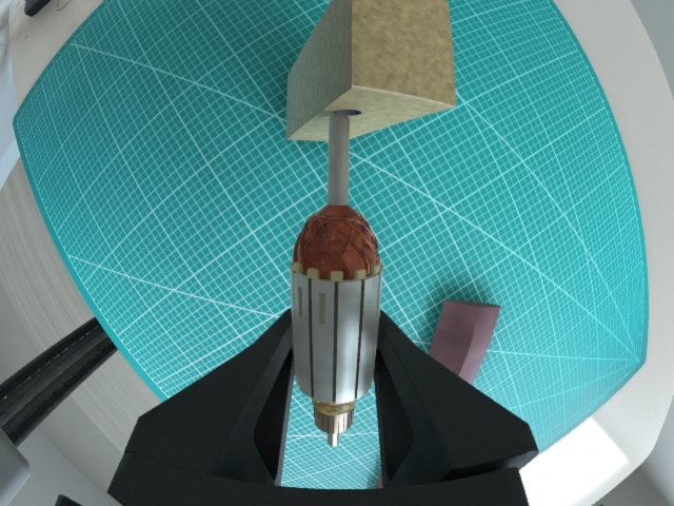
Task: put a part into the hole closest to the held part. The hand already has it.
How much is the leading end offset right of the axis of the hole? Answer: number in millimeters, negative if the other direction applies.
-3

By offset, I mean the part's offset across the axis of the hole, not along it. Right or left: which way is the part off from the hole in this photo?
It's off to the left.

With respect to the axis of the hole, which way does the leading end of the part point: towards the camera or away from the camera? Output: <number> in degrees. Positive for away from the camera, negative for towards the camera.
-2.8

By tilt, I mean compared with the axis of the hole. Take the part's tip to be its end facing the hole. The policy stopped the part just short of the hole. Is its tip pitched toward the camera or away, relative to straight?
Its tip is pitched toward the camera.

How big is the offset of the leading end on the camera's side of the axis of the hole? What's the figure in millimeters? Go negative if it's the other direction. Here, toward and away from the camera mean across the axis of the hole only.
2

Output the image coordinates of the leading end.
(339, 115)

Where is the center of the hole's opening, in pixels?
(347, 112)

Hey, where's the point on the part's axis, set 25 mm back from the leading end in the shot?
(337, 193)

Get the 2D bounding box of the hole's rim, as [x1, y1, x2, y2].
[333, 109, 361, 115]

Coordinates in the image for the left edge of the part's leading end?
(328, 115)

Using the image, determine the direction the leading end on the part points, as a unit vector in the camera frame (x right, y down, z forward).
[0.02, -0.96, -0.28]

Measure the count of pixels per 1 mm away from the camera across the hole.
0.7

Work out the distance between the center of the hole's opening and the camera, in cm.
9.9 cm

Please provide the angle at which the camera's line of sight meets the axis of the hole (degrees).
76.5

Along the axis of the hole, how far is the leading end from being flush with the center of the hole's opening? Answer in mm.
1 mm

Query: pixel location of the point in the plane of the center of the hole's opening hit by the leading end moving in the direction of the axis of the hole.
(339, 111)
